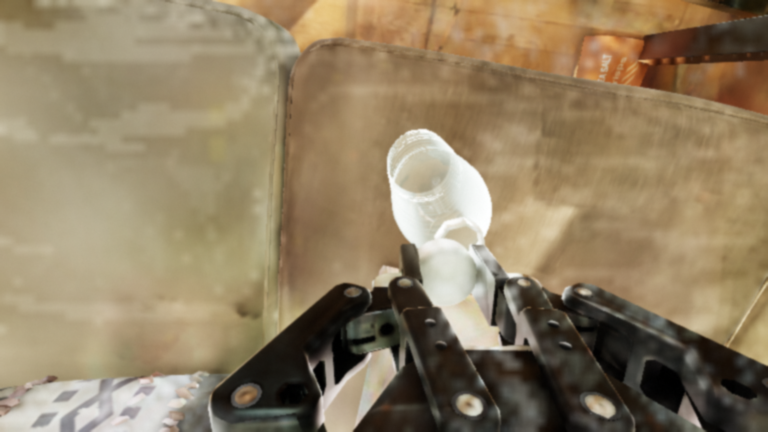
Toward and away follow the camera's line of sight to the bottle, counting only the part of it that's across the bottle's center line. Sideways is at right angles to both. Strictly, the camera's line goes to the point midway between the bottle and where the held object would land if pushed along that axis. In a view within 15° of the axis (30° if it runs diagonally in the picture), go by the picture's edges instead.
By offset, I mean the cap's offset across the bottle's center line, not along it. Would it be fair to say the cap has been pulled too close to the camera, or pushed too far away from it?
pushed

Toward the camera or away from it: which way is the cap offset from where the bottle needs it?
Away

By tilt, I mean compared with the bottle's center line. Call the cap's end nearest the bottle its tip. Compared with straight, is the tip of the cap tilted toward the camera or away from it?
The tip is tilted 6° away from the camera.

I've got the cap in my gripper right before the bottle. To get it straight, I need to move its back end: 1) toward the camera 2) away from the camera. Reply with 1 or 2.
2

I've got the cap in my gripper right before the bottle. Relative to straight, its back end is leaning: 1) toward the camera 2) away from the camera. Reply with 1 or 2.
1

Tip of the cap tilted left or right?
Left

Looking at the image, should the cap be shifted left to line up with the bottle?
No

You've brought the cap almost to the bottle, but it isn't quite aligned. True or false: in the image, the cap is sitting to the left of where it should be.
True

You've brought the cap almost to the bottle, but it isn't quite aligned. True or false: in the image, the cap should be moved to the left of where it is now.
False
